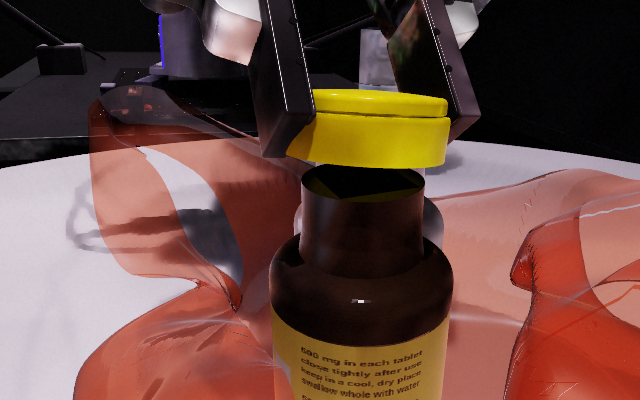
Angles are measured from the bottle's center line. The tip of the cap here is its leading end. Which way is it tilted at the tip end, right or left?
left

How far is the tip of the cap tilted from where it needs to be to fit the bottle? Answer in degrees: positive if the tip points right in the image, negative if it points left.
-2°

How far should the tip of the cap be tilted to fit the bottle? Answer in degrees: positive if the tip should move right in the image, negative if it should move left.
+2°

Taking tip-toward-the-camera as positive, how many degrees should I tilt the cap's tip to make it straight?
-10 degrees

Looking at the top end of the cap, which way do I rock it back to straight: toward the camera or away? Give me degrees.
Toward the camera, 10°
